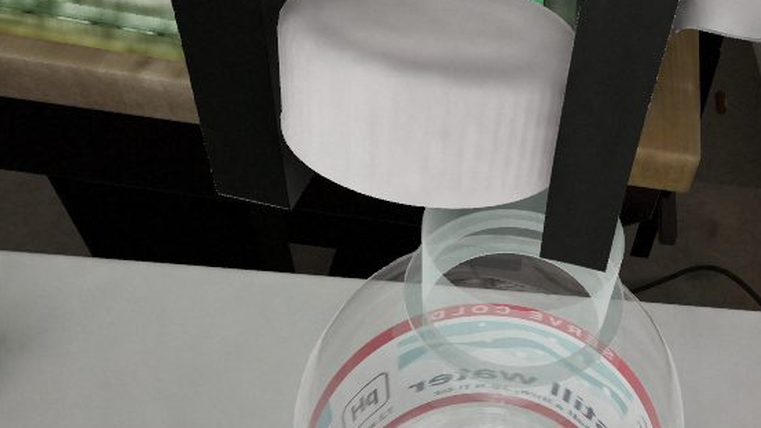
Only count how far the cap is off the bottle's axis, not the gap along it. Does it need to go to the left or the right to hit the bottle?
right
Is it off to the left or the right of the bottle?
left
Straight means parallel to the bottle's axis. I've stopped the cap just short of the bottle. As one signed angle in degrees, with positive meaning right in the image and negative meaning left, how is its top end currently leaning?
2°
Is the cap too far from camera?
No
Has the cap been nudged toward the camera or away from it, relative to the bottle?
Toward it
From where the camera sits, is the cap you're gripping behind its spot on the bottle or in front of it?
In front
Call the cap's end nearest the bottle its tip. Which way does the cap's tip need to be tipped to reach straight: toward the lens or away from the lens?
Away from the lens, by 12°.
